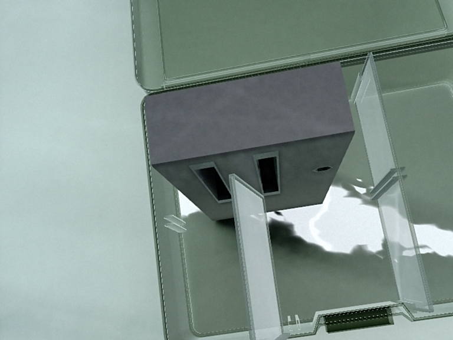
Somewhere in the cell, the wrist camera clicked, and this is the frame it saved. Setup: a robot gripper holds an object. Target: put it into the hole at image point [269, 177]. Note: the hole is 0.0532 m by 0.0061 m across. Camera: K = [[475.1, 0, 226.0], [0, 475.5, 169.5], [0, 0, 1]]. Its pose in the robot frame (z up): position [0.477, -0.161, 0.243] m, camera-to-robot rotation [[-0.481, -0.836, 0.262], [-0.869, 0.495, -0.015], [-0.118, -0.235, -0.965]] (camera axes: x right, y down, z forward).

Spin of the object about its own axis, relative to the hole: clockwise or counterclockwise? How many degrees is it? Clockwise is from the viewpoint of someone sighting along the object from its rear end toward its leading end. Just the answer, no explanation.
9° counterclockwise
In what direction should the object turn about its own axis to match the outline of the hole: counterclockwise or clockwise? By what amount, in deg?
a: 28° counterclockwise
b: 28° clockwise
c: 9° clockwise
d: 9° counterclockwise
c
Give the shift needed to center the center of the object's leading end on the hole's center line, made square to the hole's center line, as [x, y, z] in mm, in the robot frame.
[-2.7, -7.0, -0.4]
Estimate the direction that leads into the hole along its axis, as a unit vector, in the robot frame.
[0.93, -0.36, 0.00]
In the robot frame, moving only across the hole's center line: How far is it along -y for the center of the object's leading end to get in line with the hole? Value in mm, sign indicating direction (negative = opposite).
7
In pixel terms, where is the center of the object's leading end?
(248, 186)
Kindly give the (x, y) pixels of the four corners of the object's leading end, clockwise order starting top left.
(228, 173), (233, 172), (264, 196), (260, 197)
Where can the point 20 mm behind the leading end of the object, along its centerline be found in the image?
(256, 243)
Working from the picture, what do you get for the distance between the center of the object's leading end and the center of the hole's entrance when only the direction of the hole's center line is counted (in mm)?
2
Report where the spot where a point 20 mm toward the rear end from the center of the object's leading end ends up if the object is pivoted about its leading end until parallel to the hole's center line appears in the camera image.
(257, 243)
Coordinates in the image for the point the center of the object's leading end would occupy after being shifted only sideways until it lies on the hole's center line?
(270, 183)
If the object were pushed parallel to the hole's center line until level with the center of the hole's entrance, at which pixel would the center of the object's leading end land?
(247, 181)
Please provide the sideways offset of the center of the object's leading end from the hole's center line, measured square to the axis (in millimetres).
8
